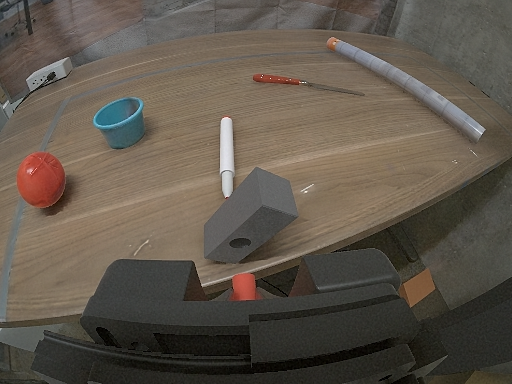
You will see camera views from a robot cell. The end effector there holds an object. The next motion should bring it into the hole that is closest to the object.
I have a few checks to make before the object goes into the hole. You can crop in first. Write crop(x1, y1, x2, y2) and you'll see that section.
crop(200, 210, 300, 310)
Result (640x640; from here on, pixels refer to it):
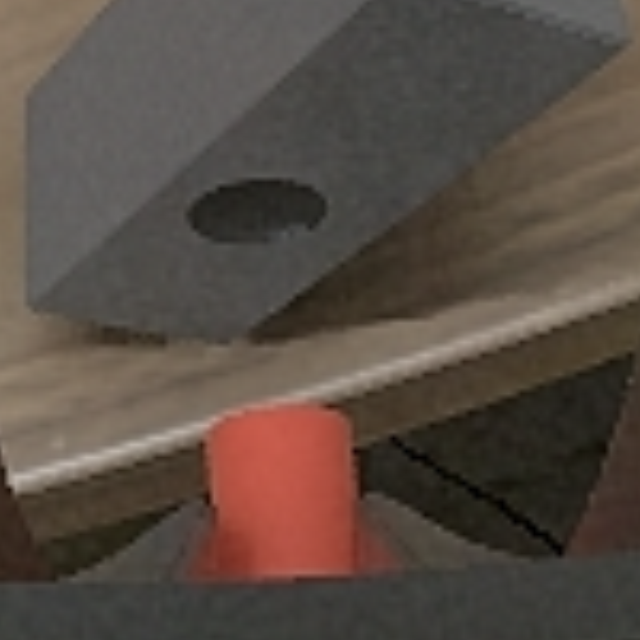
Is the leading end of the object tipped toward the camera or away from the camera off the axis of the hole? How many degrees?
toward, 0.4 degrees
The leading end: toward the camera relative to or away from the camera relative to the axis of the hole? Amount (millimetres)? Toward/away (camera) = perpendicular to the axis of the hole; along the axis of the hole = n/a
toward, 0.9 mm
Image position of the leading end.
(277, 428)
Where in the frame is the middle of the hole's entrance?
(257, 213)
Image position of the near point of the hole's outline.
(254, 179)
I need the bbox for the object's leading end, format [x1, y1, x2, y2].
[206, 403, 349, 451]
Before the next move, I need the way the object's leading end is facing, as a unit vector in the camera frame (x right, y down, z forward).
[-0.10, -0.77, 0.63]
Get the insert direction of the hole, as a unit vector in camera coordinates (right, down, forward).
[-0.11, -0.77, 0.63]
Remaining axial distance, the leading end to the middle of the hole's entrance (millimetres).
26.4 mm
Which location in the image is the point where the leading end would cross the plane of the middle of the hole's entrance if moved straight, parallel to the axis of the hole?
(257, 209)
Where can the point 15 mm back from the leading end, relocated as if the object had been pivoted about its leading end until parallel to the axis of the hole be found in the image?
(291, 563)
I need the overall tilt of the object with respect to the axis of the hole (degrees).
0.7 degrees
